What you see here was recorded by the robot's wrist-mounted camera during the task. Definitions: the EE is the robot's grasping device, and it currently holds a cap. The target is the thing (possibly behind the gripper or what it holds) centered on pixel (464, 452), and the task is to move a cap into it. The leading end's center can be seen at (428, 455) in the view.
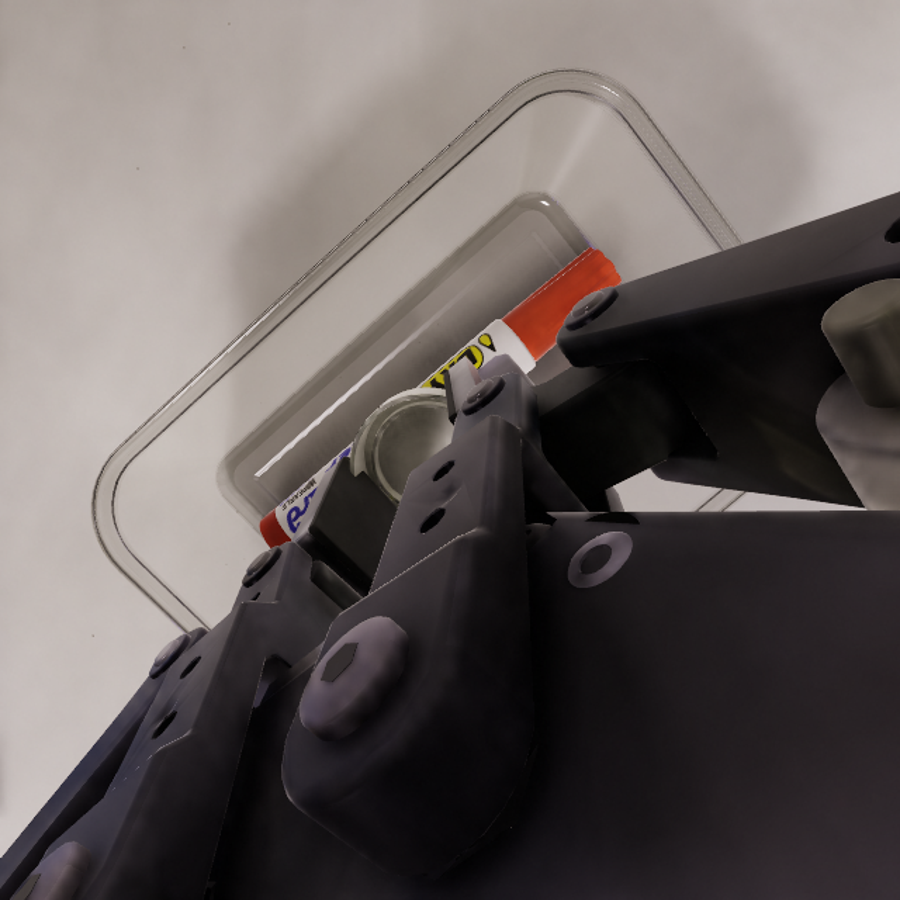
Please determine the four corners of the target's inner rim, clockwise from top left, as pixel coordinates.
(66, 507), (582, 39), (848, 400), (366, 797)

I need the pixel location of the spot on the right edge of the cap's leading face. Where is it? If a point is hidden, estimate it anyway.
(497, 455)

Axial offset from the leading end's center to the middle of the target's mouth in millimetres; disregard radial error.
Unclear when looking along the axis: about 1 to 16 mm. A side view would settle it.

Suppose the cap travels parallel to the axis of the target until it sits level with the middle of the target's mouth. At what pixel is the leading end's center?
(428, 450)

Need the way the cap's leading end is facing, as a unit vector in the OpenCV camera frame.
[0.03, -0.27, 0.96]

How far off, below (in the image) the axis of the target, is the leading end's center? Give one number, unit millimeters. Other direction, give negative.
-0.7

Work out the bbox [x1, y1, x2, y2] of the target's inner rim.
[66, 39, 848, 797]
